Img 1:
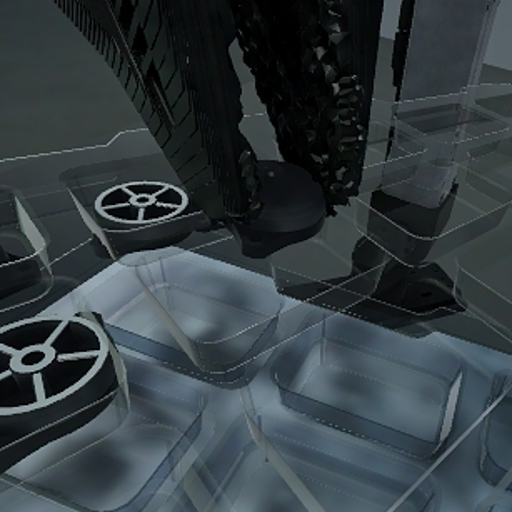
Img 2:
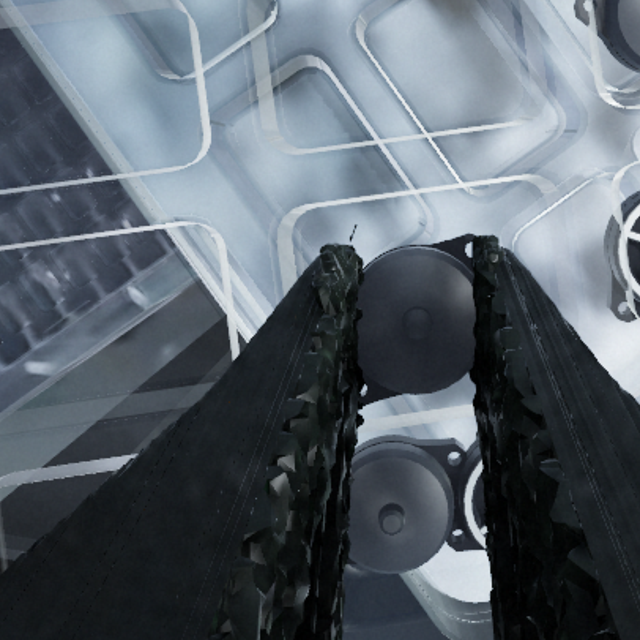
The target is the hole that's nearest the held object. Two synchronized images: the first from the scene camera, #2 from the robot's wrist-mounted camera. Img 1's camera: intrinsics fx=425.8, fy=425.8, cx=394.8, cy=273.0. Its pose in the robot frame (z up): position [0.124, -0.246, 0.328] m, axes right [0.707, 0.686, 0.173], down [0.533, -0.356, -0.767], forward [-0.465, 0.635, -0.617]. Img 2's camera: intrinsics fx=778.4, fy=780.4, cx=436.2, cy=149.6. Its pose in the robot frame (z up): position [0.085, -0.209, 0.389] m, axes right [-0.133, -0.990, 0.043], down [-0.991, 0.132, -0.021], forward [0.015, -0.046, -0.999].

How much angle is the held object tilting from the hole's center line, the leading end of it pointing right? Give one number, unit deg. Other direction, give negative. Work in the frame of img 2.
0

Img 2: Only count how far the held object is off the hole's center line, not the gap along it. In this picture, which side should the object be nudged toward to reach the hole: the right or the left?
It should be nudged toward the right.

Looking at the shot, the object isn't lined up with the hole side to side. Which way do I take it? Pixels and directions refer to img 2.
Right

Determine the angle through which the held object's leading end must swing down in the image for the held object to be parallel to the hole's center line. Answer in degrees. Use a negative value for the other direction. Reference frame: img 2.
-5

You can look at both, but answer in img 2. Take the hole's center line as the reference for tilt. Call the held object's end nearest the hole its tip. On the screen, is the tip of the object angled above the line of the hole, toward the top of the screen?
No

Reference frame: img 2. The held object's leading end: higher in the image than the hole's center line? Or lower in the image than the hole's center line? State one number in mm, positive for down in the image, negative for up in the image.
3.8

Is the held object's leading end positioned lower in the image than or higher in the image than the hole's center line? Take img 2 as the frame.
Lower
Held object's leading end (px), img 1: [273, 211]
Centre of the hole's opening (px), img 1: [273, 254]
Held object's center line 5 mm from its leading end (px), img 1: [274, 188]
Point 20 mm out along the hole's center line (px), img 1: [272, 153]
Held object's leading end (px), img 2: [416, 316]
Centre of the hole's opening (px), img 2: [428, 280]
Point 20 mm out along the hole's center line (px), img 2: [434, 305]
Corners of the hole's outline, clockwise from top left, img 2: [268, 207], [561, 168], [586, 352], [293, 395]
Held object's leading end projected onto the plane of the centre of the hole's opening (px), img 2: [415, 307]
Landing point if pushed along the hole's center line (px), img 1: [273, 241]
